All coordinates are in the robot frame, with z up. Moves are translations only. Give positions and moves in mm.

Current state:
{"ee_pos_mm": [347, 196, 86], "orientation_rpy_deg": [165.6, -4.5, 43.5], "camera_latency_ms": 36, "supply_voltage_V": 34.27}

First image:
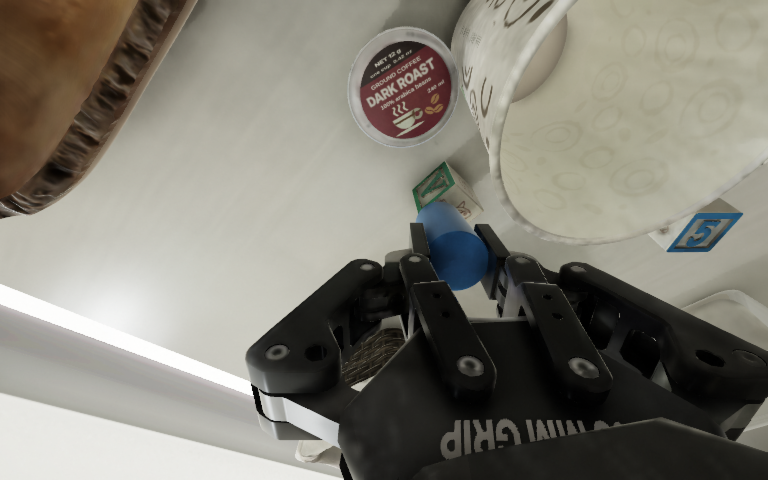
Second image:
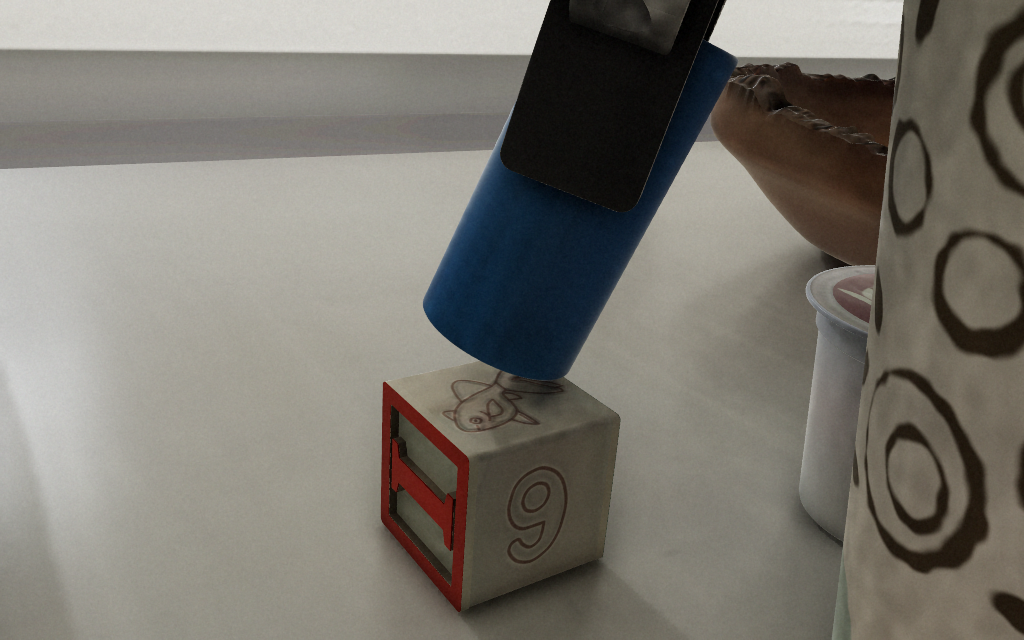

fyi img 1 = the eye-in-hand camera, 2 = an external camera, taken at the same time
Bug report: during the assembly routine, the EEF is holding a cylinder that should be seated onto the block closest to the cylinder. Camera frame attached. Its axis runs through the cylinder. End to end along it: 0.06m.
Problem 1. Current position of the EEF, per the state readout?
[347, 196, 86]

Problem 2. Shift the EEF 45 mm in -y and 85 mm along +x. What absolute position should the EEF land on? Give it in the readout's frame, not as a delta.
[432, 151, 86]

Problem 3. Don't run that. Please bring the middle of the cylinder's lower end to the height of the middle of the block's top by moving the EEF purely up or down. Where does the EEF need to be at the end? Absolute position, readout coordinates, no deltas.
[347, 196, 79]
